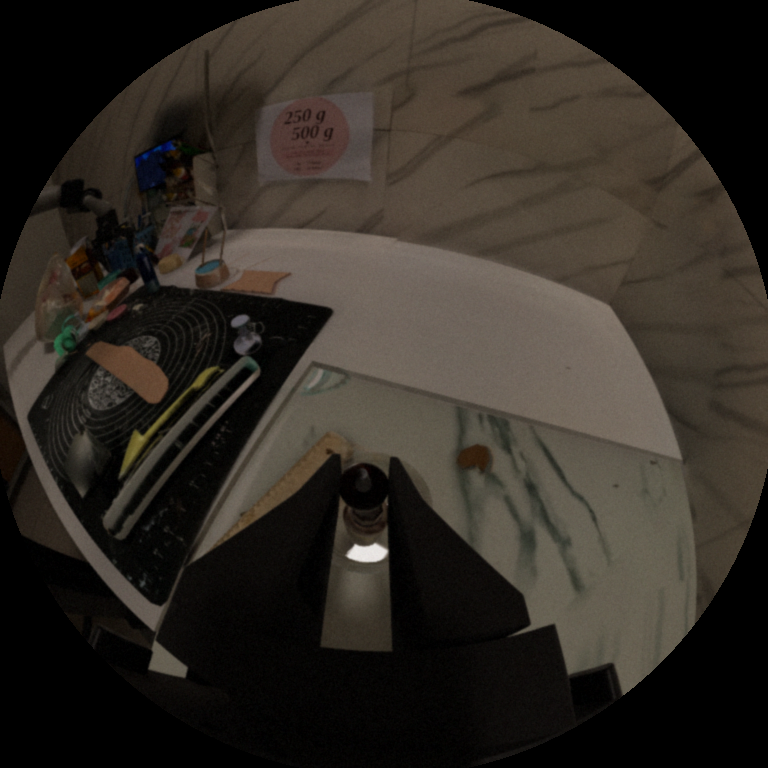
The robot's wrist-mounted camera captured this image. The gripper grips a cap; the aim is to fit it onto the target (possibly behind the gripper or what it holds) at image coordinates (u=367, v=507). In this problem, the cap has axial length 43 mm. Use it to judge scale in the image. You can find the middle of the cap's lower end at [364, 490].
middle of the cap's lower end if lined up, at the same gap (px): [368, 498]
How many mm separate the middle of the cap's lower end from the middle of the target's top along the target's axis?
Unclear when looking along the axis: probably 2 to 17 mm. A look from the side would settle it.
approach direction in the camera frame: [-0.07, 0.65, 0.75]
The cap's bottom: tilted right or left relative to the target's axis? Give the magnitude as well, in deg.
right, 1°
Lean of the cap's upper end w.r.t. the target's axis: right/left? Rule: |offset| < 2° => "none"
none
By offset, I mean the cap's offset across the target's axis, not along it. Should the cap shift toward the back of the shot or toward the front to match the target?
Toward the front
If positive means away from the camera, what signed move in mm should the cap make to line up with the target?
-4.0 mm
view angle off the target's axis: 15°
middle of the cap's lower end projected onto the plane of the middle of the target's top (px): [364, 499]
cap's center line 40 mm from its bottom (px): [362, 474]
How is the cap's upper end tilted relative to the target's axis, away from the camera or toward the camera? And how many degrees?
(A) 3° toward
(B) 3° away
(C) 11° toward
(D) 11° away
C
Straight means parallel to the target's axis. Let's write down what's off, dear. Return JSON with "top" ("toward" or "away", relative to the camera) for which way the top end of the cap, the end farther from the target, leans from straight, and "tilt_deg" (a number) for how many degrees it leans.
{"top": "toward", "tilt_deg": 11}
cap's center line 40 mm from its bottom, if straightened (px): [365, 451]
